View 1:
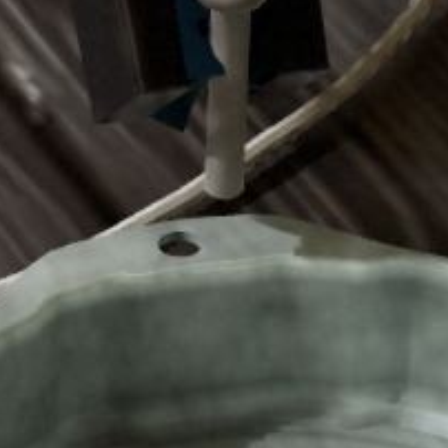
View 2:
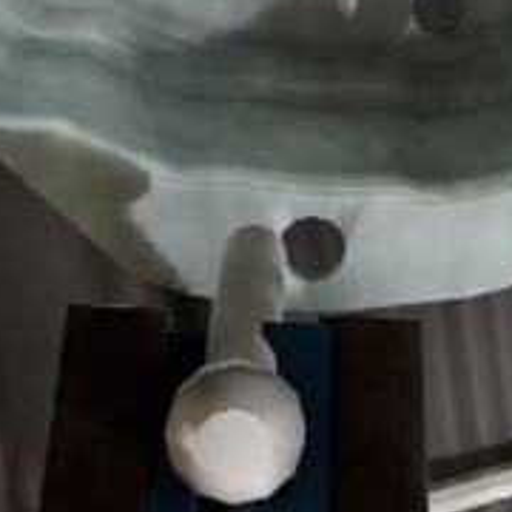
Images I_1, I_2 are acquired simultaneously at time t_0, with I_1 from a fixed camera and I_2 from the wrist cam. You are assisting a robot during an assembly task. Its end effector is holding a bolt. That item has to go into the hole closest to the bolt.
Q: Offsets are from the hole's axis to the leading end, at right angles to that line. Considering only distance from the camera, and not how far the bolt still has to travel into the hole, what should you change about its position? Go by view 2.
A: Move it farther from the camera
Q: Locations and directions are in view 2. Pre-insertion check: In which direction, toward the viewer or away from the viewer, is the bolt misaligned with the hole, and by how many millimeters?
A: Toward the viewer, 2.9 mm
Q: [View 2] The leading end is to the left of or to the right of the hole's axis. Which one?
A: left
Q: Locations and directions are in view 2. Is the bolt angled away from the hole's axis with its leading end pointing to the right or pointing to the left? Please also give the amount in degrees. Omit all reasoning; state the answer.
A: 1 degree right
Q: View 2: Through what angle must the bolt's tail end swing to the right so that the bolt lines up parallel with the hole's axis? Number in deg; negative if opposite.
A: 1
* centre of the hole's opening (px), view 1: (180, 244)
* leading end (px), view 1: (223, 191)
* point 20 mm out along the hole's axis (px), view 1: (182, 88)
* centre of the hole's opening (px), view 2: (311, 249)
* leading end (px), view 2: (253, 251)
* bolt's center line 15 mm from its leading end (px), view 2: (243, 348)
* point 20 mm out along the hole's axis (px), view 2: (311, 375)
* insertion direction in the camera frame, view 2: [0.00, -0.16, 0.99]
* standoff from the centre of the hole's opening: 8.2 mm
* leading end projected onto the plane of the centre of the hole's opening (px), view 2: (257, 206)
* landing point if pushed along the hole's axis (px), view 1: (222, 254)
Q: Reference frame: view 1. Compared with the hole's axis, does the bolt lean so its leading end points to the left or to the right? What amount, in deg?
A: 1 degree left
